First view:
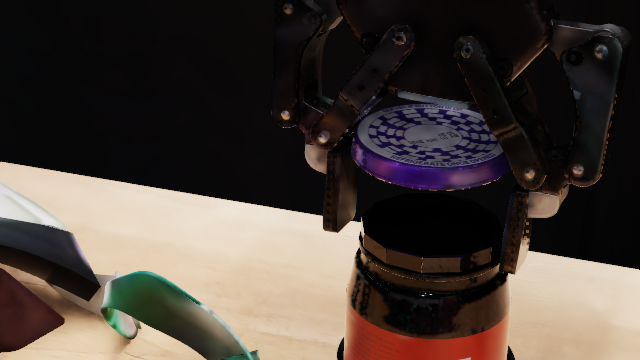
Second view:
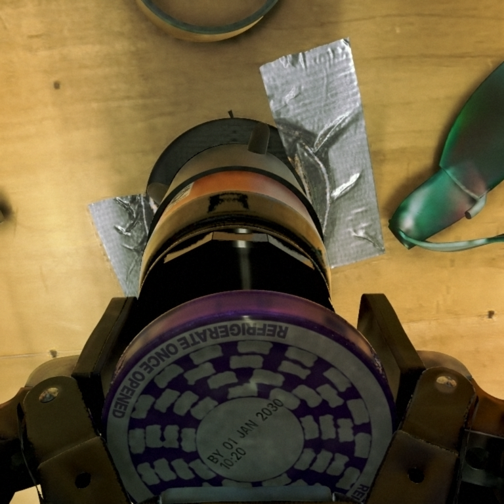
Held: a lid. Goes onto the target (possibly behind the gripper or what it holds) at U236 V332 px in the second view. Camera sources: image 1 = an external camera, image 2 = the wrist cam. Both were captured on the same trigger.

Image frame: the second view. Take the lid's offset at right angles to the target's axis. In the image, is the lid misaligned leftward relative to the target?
No
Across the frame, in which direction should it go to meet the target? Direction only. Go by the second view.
left
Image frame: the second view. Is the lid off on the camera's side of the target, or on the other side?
the other side
